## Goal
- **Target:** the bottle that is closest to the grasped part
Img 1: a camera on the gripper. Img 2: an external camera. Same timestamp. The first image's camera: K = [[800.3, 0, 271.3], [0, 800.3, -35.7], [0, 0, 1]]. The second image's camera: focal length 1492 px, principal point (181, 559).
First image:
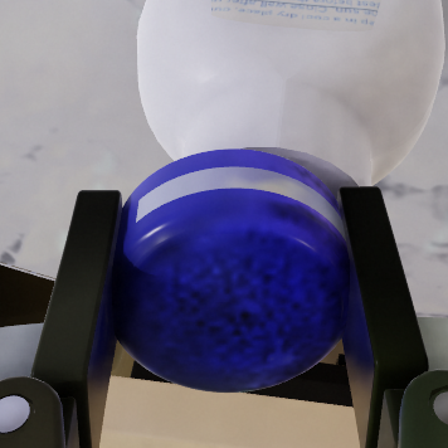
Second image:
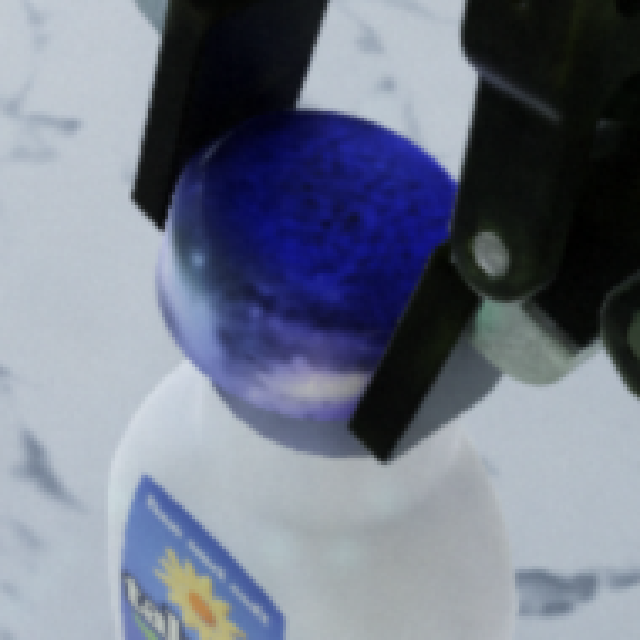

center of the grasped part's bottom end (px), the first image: (230, 240)
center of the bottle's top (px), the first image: (271, 224)
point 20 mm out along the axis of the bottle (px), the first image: (261, 323)
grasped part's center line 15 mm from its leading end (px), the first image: (231, 309)
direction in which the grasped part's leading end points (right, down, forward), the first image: [-0.05, -0.40, 0.91]
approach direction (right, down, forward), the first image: [0.07, -0.50, 0.87]
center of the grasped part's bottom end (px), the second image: (304, 297)
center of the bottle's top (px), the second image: (339, 344)
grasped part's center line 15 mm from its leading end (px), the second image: (332, 221)
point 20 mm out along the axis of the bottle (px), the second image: (354, 242)
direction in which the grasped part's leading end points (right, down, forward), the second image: [-0.16, 0.47, 0.86]
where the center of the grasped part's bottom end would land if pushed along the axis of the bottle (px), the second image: (302, 316)
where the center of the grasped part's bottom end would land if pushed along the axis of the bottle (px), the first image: (233, 222)
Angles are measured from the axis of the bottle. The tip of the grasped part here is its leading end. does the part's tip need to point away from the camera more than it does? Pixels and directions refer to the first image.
no
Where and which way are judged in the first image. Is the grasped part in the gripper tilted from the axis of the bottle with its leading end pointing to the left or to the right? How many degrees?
left, 6°
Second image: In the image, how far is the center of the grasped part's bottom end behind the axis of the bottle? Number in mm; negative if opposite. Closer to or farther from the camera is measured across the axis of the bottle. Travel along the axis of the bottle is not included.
4.0
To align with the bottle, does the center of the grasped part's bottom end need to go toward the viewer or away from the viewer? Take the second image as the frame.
toward
